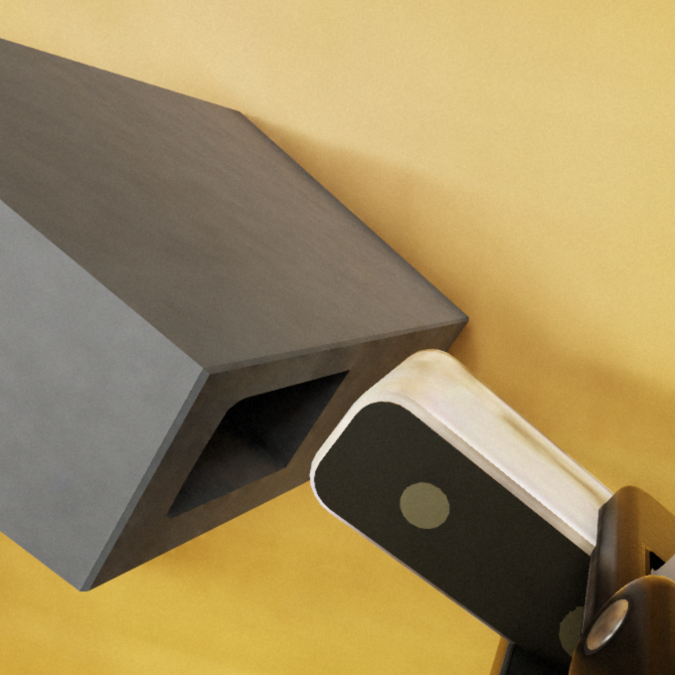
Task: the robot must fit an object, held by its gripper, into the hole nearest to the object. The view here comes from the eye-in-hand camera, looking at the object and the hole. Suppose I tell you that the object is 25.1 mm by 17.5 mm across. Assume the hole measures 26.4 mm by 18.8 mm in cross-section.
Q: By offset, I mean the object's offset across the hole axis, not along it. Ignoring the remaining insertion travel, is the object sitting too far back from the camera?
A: No.
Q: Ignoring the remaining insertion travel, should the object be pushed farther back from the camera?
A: Yes.
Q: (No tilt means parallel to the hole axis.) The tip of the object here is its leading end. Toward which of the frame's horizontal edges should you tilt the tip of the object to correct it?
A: Toward the top edge
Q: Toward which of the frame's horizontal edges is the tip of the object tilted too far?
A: Toward the bottom edge
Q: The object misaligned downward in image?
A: No
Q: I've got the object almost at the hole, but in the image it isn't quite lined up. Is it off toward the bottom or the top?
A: top
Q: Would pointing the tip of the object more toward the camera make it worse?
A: Yes
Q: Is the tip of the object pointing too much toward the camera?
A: Yes
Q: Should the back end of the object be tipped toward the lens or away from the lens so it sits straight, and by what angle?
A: Toward the lens, 10°
